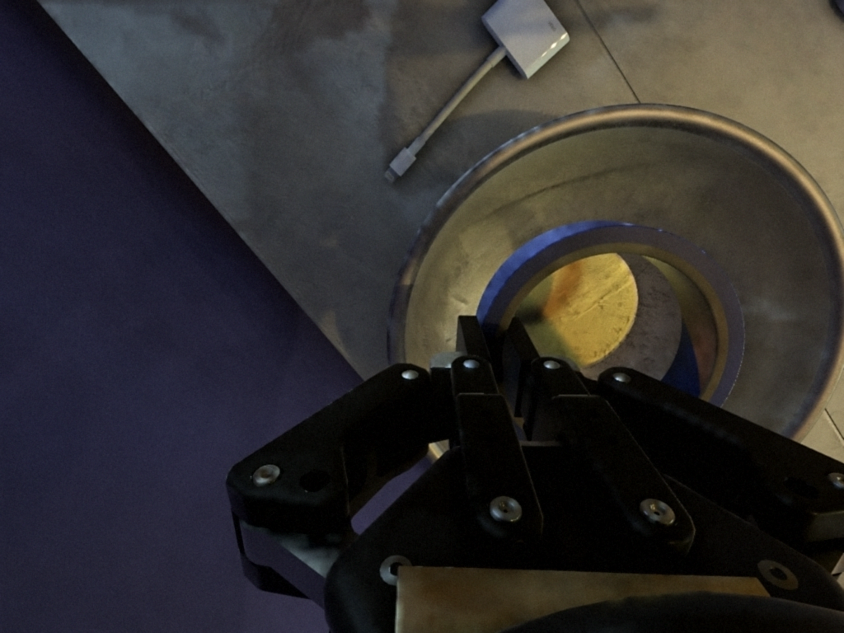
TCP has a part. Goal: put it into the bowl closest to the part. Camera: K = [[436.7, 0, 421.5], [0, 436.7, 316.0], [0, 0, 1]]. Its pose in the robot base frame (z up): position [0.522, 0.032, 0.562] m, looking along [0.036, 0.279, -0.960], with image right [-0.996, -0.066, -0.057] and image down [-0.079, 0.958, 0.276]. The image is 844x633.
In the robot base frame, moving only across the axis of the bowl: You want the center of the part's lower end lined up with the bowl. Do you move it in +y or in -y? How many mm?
+y, 8.4 mm
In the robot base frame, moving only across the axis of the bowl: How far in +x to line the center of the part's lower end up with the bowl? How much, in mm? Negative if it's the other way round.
-14.9
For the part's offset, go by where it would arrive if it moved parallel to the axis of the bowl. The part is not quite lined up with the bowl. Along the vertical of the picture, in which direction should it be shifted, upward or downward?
Downward
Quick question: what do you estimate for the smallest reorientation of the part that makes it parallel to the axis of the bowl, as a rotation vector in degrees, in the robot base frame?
[0, 0, 0]
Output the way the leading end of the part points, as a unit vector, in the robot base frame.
[0.01, 0.00, -1.00]
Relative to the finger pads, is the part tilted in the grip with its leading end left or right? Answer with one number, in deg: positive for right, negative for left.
3
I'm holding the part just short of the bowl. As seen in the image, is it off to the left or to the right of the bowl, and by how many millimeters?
To the left, 14.4 mm
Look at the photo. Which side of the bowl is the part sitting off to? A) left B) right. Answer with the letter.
A
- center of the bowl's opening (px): [612, 350]
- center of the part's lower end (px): [586, 336]
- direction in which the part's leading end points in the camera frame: [0.05, -0.28, 0.96]
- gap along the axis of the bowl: 8.7 mm
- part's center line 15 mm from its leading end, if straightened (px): [598, 349]
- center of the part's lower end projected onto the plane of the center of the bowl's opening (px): [580, 330]
